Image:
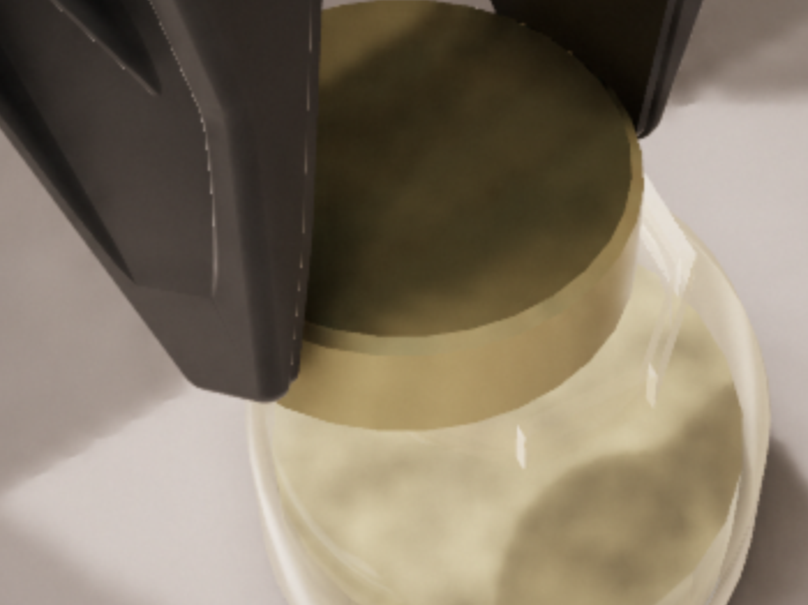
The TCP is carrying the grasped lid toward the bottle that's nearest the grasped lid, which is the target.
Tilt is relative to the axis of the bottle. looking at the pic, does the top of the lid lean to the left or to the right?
right

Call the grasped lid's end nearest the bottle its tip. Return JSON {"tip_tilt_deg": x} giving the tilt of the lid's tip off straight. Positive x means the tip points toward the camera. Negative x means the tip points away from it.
{"tip_tilt_deg": 11}

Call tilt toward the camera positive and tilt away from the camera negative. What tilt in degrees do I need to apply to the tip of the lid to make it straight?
-11°

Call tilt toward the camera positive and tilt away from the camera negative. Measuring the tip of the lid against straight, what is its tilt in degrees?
+11°

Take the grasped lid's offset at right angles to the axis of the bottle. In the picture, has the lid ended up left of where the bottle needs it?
Yes

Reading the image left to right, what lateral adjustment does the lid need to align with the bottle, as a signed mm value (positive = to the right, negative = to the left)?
+8 mm

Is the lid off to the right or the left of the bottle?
It's off to the left.

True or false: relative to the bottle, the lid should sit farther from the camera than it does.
True
